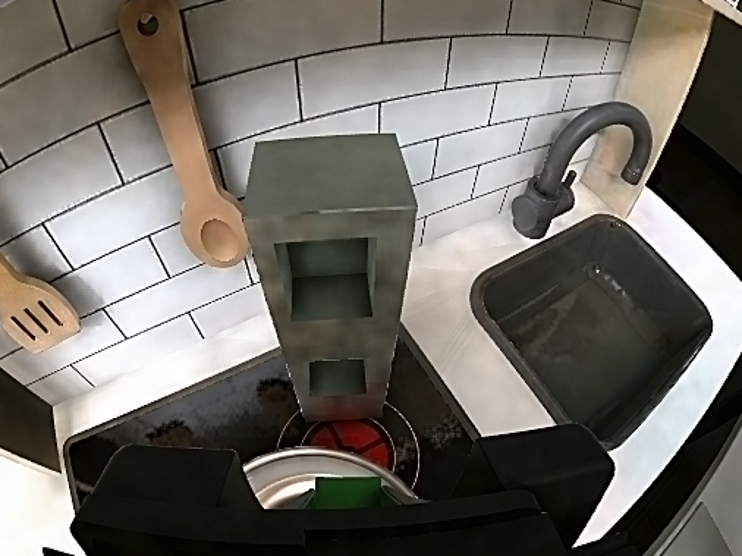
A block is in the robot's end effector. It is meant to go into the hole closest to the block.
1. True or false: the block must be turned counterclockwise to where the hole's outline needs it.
True
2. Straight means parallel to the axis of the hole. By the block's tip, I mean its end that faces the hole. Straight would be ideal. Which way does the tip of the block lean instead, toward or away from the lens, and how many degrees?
Away from the lens, 10°
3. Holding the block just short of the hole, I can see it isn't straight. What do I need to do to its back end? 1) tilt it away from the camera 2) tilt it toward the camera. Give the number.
1
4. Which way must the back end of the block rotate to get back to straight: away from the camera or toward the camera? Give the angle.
Away from the camera, 10°
